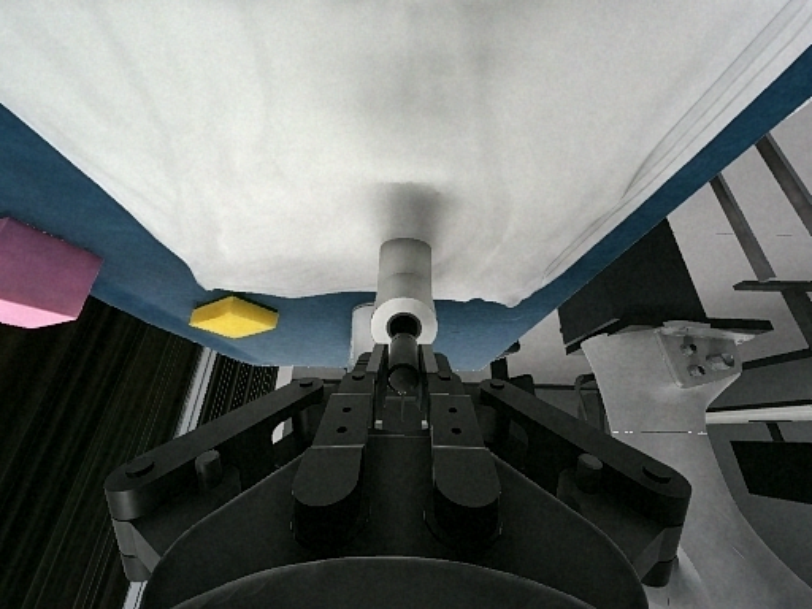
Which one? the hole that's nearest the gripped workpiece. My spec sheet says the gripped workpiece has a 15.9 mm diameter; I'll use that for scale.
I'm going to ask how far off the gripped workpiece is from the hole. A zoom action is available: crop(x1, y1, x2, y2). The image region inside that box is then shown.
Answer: crop(330, 270, 490, 430)
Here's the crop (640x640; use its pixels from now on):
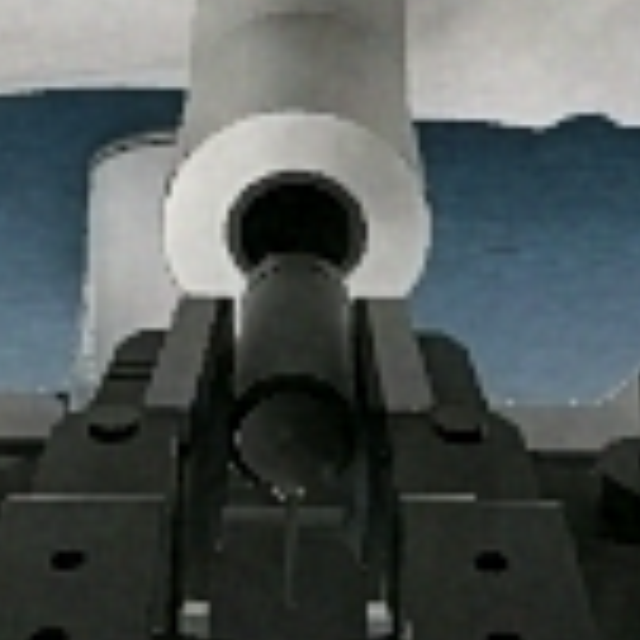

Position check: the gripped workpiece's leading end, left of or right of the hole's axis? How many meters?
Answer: right, 0.0001 m

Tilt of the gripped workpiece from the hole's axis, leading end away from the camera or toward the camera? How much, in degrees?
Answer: away, 12°

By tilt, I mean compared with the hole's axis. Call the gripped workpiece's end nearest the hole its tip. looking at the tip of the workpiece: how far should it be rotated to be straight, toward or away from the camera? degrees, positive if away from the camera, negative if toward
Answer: -12°

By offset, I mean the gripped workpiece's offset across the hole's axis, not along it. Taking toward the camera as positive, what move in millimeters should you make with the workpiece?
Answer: -2.5 mm

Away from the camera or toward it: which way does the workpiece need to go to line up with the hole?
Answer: away
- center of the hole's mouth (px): (295, 234)
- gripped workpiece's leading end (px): (295, 302)
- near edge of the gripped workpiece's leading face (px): (296, 251)
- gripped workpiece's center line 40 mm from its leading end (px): (292, 423)
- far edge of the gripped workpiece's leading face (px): (295, 353)
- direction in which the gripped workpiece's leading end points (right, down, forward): [0.00, -0.21, 0.98]
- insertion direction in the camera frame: [0.00, -0.41, 0.91]
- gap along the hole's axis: 0.0255 m
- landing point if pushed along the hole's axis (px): (296, 221)
